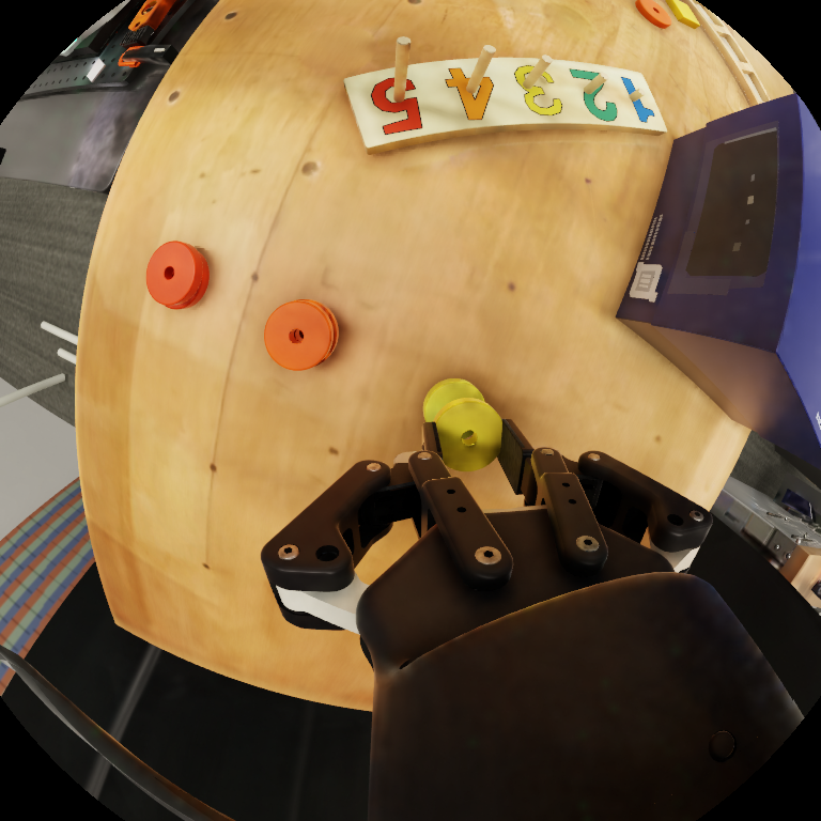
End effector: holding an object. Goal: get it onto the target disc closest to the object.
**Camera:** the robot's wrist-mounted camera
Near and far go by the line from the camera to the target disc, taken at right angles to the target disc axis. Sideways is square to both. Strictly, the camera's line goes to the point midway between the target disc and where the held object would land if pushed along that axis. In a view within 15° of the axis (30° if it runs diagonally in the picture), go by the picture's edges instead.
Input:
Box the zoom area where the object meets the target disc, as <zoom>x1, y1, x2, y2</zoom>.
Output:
<zoom>370, 330, 520, 480</zoom>
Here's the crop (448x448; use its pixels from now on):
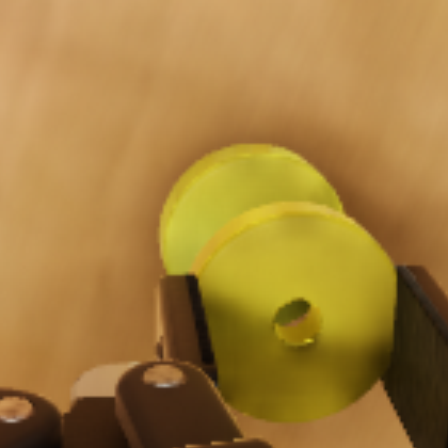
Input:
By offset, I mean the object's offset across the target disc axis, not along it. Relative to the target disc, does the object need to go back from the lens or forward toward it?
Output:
Forward toward the lens, 3.6 mm.
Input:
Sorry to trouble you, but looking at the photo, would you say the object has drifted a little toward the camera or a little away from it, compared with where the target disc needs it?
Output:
away
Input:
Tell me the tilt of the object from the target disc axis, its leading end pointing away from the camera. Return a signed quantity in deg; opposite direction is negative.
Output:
5.3
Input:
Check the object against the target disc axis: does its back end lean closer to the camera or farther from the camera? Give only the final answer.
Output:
Closer
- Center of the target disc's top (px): (257, 246)
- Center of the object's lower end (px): (288, 305)
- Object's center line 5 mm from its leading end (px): (293, 314)
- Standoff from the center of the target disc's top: 21.7 mm
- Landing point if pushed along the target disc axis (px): (263, 263)
